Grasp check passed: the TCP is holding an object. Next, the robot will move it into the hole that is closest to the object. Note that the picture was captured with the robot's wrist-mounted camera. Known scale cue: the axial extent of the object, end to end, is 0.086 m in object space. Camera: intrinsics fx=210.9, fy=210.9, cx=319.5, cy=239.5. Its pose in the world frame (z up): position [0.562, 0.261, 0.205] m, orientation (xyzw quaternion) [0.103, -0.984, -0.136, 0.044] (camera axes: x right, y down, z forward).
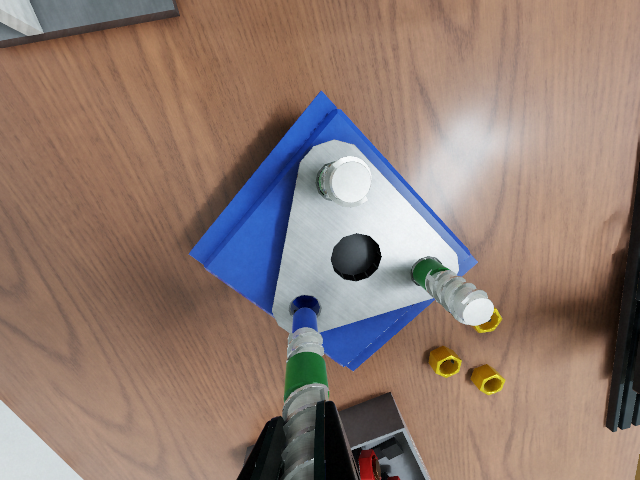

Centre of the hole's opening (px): (305, 309)
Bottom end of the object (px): (304, 315)
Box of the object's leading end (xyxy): [294, 306, 315, 323]
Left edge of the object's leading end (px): (294, 315)
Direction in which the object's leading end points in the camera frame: [-0.08, -0.33, 0.94]
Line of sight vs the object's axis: 39°
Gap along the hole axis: 8.3 mm
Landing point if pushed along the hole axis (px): (304, 307)
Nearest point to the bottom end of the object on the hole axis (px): (305, 316)
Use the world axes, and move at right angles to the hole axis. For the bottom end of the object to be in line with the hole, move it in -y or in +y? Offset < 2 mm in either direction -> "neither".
neither
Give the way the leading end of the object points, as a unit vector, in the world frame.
[0.04, -0.05, -1.00]
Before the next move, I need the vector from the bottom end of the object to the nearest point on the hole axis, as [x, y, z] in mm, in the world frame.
[-0.5, 0.9, 0.0]
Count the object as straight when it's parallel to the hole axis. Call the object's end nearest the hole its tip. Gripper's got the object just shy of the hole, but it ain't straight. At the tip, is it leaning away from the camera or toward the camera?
Toward
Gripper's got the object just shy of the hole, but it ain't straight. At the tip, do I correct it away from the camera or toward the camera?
Away
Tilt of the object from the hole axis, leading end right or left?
Left
